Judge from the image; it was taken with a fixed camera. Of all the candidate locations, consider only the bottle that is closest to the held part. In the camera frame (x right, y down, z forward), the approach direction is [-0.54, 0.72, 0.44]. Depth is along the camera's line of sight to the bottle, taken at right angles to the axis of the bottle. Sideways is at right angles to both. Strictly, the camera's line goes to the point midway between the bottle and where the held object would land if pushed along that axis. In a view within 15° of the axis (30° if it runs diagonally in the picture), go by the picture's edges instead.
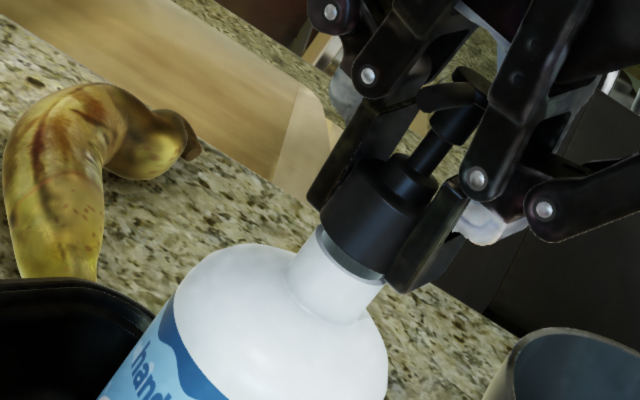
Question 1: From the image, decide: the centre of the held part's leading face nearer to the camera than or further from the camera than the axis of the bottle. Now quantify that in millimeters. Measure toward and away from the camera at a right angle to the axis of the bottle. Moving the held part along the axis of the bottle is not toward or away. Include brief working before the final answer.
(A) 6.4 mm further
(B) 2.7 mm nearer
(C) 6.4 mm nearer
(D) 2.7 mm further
Lower end at (360, 241), bottle at (352, 253)
Gap along the axis ≈ 2.9 mm
Pushed straight on, it lands at (354, 249)
Its miss has a component of 4.4 px further from the camera
Scale that way ≈ 1.66 px/mm
Offset = 4.4 / 1.66 = 2.7 mm
Answer: D
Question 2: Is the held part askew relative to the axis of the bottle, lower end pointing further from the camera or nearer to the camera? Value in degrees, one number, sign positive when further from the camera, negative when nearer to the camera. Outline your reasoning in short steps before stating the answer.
If it were straight, the held part would be seen about 64° from end-on
It's seen about 68° from end-on
Its top leans 68 - 64 = 4° further from the camera, so its lower end points nearer to the camera
Answer: -4
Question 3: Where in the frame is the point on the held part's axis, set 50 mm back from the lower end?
(471, 99)
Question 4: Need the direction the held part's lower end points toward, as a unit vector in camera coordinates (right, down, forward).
[-0.56, 0.74, 0.37]
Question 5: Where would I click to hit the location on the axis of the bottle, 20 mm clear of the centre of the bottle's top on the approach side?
(394, 199)
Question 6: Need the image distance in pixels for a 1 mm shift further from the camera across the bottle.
1.7
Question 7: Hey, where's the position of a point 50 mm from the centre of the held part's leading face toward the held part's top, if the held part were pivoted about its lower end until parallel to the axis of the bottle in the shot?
(468, 102)
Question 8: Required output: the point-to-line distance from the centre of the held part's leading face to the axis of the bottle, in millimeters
2.7 mm
